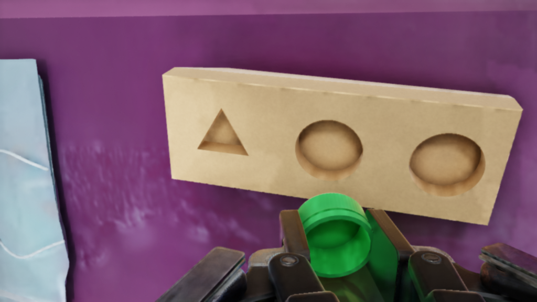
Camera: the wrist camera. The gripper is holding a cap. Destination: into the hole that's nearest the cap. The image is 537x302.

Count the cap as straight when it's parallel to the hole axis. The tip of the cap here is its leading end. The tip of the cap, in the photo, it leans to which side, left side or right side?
left

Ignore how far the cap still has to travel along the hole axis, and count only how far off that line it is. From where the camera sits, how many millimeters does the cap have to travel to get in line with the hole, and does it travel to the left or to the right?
7 mm, to the left

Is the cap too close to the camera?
No.

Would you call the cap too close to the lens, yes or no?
No
